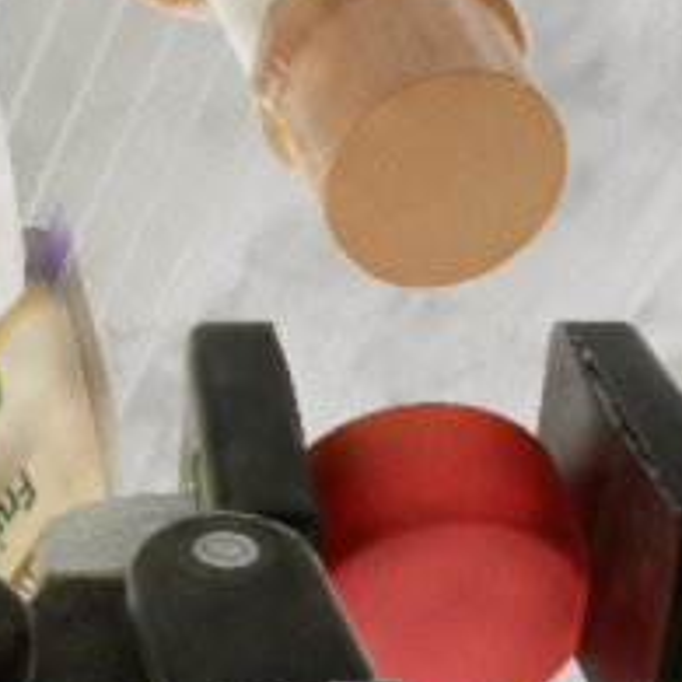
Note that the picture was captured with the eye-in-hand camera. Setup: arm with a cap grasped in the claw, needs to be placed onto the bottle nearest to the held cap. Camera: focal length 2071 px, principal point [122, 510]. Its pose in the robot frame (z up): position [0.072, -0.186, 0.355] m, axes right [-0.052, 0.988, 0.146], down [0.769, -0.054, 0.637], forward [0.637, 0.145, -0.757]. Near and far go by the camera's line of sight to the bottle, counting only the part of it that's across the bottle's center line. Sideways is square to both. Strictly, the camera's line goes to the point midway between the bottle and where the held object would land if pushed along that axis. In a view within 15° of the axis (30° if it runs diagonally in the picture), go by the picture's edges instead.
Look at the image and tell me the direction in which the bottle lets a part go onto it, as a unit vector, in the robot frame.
[0.00, 0.00, -1.00]

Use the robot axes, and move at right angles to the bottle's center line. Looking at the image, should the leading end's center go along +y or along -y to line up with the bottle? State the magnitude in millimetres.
9.3 mm +y

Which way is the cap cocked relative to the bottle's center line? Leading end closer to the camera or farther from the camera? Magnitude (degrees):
0 deg

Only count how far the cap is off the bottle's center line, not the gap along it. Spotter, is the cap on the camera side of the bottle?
No

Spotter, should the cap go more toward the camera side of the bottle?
Yes

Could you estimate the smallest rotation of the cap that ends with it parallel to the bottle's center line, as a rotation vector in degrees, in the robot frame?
[-7, -4, 0]

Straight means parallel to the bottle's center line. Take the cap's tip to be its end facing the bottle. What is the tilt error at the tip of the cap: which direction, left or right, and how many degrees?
Right, 8°

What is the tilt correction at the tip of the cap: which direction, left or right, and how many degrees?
Left, 8°

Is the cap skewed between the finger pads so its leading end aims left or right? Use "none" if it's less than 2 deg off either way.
none

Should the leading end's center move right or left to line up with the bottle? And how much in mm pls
14.1 mm right
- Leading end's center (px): [412, 518]
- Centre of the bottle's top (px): [446, 184]
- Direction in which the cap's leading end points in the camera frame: [-0.03, -0.69, 0.72]
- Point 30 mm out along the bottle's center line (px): [547, 382]
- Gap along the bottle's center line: 30.7 mm
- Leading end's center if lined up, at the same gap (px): [550, 388]
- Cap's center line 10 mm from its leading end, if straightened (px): [444, 601]
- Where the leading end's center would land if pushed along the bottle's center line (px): [328, 306]
